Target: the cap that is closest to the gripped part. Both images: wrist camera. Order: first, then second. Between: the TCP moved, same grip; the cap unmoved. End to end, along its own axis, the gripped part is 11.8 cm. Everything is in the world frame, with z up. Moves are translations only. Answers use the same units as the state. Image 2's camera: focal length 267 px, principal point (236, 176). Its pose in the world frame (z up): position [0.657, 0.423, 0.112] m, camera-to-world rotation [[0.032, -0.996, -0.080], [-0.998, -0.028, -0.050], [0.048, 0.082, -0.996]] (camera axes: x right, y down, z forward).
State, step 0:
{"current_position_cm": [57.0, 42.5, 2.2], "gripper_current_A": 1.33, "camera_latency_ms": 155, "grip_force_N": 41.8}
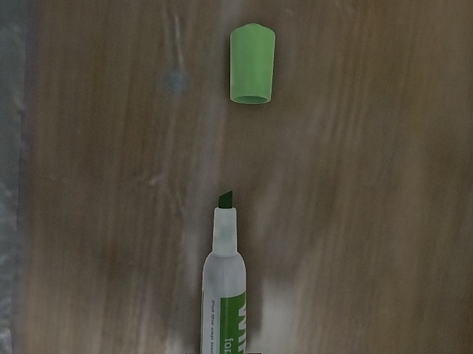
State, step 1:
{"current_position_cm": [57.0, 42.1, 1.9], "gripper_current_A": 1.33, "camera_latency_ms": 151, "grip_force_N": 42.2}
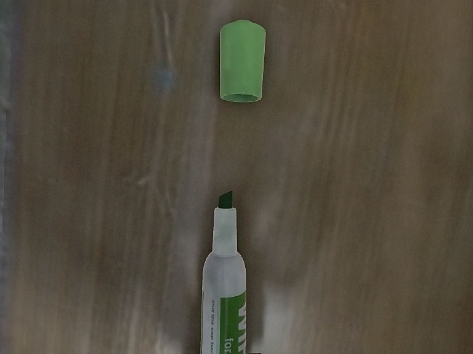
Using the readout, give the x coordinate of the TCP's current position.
57.0
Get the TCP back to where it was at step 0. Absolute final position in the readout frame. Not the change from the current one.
[57.0, 42.5, 2.2]
